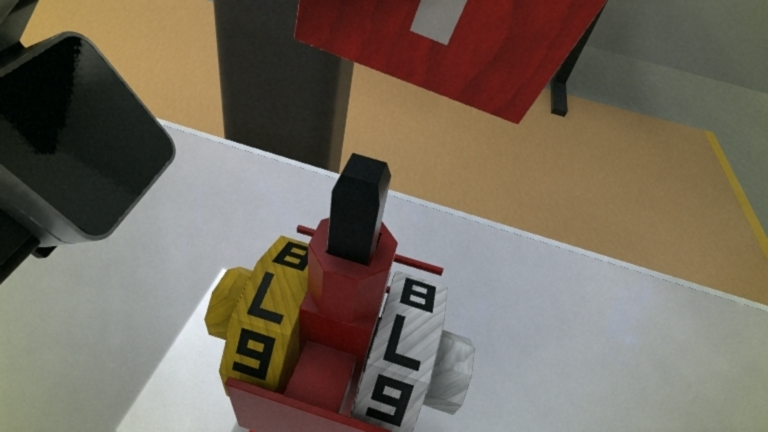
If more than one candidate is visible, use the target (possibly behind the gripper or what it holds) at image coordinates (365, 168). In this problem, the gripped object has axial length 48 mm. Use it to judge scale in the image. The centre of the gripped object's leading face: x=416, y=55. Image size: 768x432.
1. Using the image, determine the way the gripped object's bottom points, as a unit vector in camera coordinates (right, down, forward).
[-0.29, 0.59, 0.76]
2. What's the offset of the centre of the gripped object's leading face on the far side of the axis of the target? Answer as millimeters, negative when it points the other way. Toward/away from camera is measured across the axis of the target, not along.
-2.4
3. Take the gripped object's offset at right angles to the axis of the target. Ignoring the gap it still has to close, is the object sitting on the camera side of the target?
Yes
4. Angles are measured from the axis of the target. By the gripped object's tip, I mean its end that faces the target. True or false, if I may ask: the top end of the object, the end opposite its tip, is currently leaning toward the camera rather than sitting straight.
True
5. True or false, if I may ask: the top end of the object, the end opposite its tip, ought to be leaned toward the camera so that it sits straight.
False
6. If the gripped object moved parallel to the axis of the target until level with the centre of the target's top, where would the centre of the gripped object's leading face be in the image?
x=390, y=179
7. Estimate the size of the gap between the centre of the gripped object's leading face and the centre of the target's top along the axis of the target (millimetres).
30.2 mm
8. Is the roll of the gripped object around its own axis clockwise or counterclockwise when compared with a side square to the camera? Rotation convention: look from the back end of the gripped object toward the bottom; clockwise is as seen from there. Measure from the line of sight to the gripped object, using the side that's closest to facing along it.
counterclockwise
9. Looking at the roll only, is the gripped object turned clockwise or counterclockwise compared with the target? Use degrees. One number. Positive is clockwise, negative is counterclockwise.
-10
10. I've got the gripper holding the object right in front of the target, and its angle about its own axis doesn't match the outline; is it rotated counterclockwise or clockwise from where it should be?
It's rotated 10° counterclockwise from where it should be.
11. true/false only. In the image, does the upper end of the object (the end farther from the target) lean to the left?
false
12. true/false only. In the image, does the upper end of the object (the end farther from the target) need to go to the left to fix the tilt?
true
